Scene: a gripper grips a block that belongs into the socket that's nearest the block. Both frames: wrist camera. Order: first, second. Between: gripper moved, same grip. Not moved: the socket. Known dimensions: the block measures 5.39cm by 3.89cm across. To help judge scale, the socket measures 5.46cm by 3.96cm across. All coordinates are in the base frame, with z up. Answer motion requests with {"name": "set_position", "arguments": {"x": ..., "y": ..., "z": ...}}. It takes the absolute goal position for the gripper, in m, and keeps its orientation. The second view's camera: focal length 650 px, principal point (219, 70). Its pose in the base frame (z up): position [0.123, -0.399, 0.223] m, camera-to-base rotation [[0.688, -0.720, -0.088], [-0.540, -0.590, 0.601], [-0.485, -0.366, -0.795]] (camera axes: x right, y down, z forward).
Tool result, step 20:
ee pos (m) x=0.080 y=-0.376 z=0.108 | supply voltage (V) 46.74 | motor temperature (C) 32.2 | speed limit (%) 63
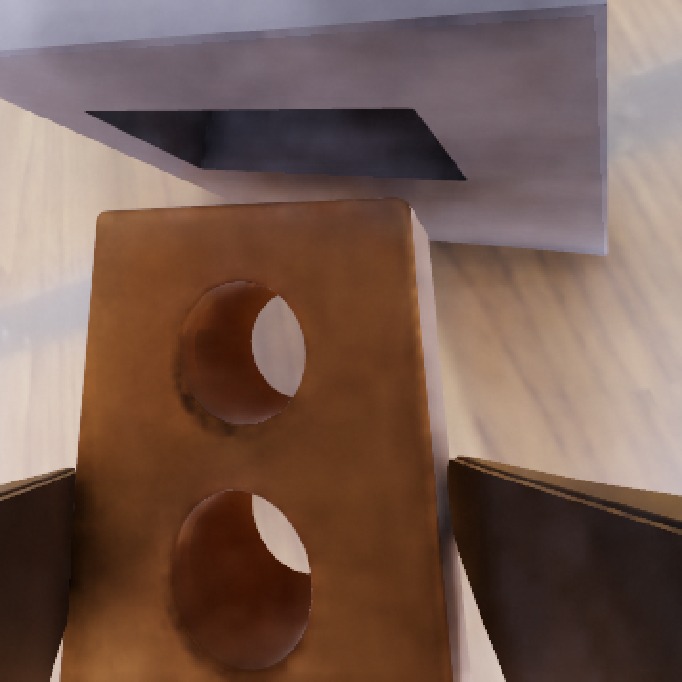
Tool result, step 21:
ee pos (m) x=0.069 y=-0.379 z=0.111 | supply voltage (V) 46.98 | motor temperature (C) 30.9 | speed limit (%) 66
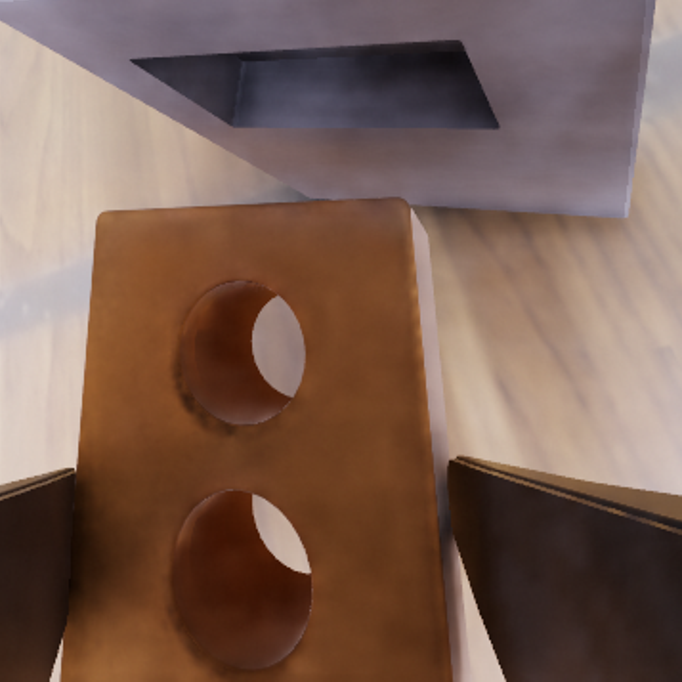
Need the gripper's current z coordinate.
0.111 m
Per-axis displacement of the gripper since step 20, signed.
x=-0.011 y=-0.003 z=0.003
